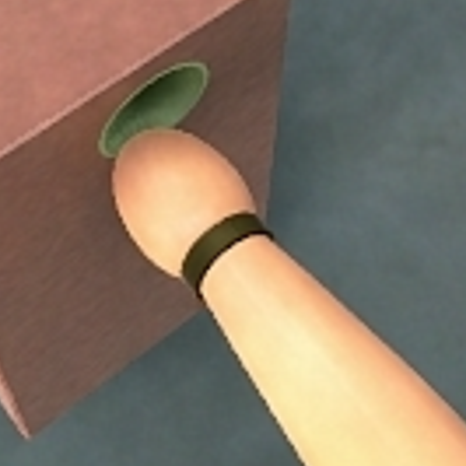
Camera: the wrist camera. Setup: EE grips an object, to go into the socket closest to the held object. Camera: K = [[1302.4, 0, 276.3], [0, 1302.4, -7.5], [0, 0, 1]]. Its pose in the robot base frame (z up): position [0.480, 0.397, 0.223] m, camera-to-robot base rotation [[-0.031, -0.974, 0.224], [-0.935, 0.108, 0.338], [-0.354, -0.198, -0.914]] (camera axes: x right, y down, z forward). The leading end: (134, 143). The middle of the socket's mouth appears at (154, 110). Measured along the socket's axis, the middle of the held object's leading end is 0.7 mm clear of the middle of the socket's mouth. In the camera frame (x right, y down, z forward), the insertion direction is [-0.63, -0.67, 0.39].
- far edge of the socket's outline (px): (168, 128)
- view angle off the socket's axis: 67.4°
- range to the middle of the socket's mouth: 15.6 cm
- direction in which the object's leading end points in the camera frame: [-0.60, -0.59, 0.54]
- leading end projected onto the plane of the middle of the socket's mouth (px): (131, 139)

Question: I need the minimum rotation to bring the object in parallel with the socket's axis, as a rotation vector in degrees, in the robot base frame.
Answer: [6, -7, -3]

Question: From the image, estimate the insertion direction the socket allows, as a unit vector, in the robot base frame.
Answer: [0.76, 0.65, 0.00]

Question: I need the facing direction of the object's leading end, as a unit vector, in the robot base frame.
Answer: [0.72, 0.68, -0.17]

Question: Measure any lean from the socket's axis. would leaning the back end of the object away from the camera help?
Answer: yes

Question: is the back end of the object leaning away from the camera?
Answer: no

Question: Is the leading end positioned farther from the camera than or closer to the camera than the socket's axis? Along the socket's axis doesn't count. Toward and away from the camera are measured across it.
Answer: farther

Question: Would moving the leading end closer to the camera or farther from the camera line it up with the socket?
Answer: closer
